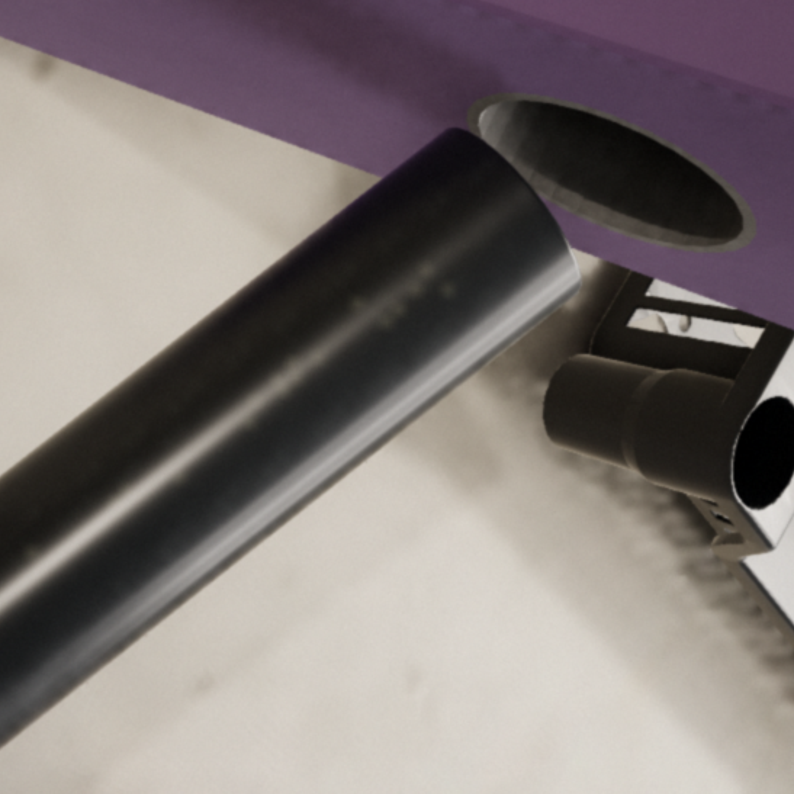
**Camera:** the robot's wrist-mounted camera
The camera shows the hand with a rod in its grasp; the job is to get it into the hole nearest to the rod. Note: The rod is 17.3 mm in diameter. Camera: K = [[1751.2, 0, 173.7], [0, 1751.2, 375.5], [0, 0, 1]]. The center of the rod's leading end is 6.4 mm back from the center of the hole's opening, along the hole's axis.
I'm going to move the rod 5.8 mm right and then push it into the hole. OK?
Not yet. Swing the rod's back end 25° right, pivoting on its leading end. Then make that move, and push it straight in.
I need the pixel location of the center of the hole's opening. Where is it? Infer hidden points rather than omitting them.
(607, 176)
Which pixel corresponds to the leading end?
(512, 210)
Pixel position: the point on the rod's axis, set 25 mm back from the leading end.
(275, 395)
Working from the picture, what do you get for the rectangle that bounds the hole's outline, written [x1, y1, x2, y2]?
[478, 100, 742, 245]
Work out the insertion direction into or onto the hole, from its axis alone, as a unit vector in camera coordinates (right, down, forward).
[0.46, -0.88, 0.14]
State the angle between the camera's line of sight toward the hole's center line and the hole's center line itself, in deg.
70
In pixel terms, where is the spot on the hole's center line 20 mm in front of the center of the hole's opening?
(503, 387)
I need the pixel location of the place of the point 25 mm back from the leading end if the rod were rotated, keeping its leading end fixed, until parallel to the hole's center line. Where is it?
(379, 478)
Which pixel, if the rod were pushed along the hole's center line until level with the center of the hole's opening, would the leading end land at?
(545, 144)
